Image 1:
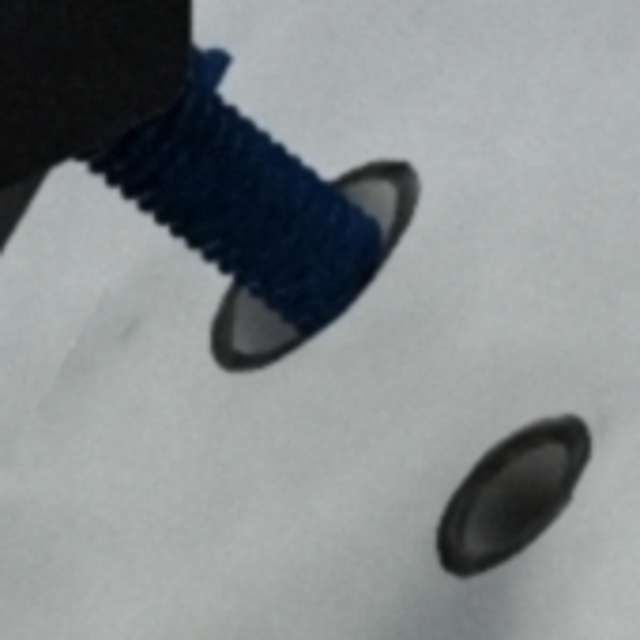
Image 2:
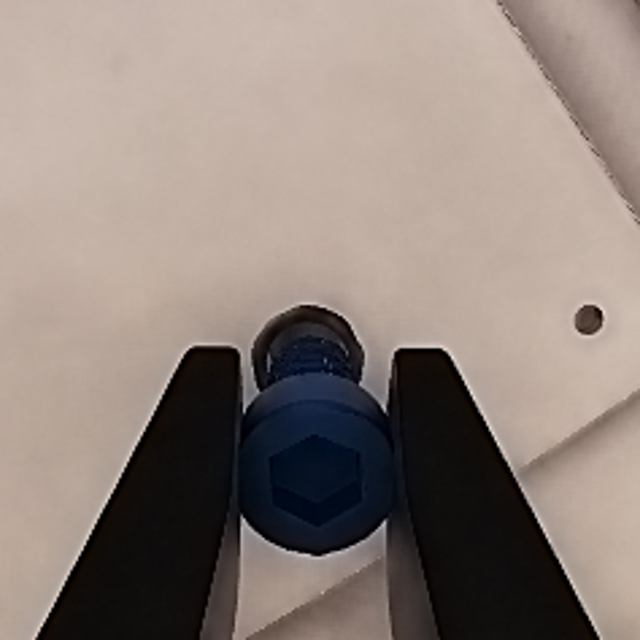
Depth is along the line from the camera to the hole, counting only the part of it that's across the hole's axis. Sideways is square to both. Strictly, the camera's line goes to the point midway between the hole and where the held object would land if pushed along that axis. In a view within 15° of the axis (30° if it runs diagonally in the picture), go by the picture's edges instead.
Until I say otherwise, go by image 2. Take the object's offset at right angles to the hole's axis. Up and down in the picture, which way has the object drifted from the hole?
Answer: Up
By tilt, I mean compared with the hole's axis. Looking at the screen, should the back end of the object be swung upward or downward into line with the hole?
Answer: upward
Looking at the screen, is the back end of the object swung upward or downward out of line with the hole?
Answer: downward
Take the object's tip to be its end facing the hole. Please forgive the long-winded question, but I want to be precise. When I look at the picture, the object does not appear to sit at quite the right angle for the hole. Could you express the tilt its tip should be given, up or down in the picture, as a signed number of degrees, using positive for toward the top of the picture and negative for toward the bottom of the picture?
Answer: -5.4°
